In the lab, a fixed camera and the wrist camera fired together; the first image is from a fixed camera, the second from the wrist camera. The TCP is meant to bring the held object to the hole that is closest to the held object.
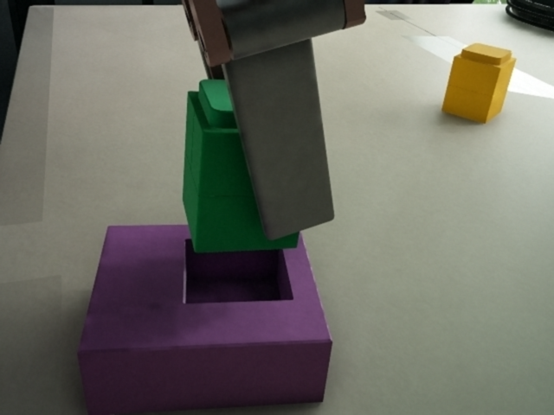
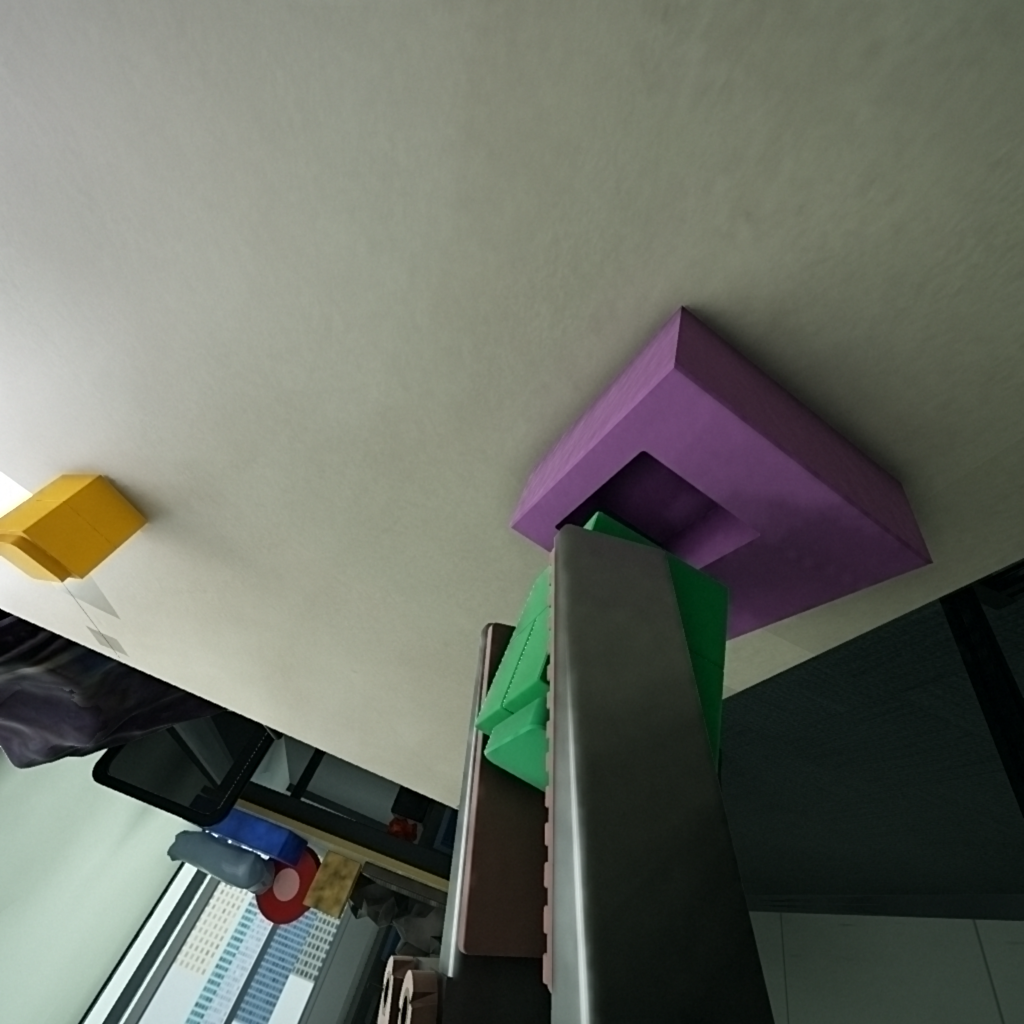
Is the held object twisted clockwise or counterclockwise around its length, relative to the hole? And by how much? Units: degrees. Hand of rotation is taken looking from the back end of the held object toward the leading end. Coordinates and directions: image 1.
Counterclockwise, 8°

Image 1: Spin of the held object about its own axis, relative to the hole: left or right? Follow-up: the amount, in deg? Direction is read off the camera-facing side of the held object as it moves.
Right, 8°

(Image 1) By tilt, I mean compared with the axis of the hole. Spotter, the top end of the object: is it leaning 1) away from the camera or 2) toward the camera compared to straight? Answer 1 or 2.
1

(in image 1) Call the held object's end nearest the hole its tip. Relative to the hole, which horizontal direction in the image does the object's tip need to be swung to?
Right

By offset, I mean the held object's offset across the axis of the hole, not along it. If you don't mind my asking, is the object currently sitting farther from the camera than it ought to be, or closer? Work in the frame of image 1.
farther

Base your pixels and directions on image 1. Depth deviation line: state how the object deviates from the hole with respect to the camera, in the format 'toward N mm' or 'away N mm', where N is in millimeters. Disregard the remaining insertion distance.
away 6.4 mm
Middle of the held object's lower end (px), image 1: [237, 222]
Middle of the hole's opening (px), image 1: [235, 267]
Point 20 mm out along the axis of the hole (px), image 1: [237, 216]
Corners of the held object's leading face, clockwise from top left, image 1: [182, 199], [272, 197], [297, 248], [194, 253]
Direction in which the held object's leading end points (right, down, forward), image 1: [-0.13, 0.86, 0.50]
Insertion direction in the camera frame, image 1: [-0.06, 0.85, 0.53]
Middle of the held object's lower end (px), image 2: [623, 584]
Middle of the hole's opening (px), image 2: [649, 530]
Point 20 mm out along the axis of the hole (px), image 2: [640, 598]
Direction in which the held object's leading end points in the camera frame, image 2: [0.35, -0.66, 0.67]
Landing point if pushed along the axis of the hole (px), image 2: [630, 542]
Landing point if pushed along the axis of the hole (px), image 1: [236, 255]
